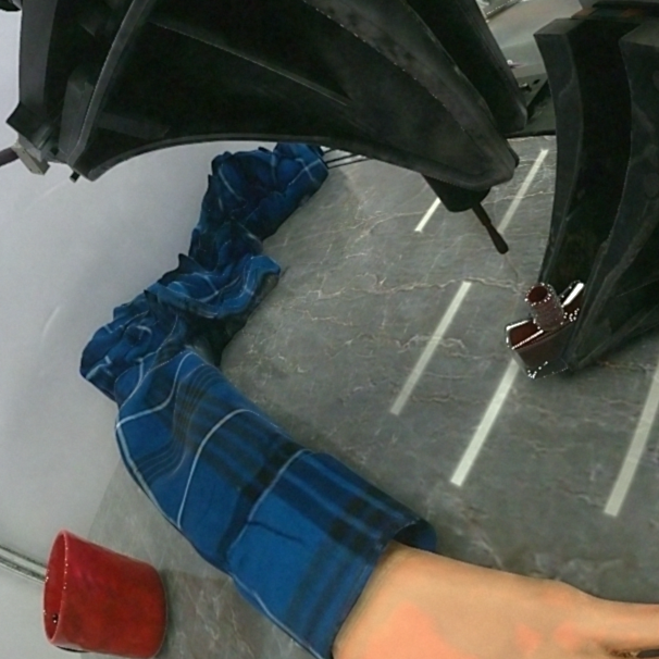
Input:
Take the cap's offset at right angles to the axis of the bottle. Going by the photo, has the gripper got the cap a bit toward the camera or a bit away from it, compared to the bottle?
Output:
A bit away from the camera, 2 mm.

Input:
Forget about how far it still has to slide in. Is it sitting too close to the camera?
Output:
No

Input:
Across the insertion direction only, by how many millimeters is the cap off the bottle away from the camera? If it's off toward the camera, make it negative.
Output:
+2 mm

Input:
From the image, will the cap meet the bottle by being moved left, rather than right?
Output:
No
